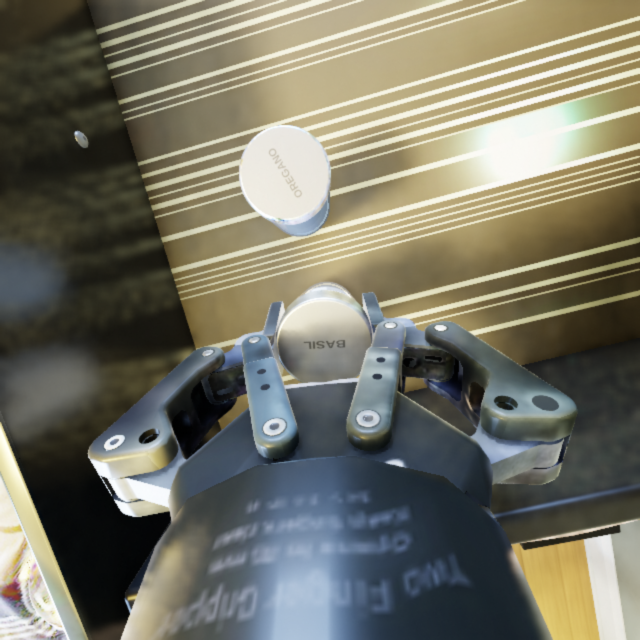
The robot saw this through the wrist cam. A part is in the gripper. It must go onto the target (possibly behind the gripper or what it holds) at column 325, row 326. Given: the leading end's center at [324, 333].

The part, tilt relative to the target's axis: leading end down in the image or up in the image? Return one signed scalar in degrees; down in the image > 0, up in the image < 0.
-12

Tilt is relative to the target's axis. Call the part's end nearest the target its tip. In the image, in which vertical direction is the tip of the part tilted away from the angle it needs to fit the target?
Up

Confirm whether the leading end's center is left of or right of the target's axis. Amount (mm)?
right, 0.1 mm
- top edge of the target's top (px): [325, 287]
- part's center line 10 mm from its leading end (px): [324, 342]
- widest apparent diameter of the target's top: 77 px
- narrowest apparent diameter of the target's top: 75 px
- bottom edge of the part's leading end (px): [324, 374]
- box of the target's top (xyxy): [287, 288, 363, 363]
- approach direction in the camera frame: [0.03, -0.14, 0.99]
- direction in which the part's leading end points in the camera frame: [0.03, -0.35, 0.94]

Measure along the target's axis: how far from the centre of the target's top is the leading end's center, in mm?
Hard to tell when looking along the axis: roughly 5 to 25 mm. A side view would help.
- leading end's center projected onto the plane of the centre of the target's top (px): [325, 326]
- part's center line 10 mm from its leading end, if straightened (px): [324, 337]
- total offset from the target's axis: 0.1 mm
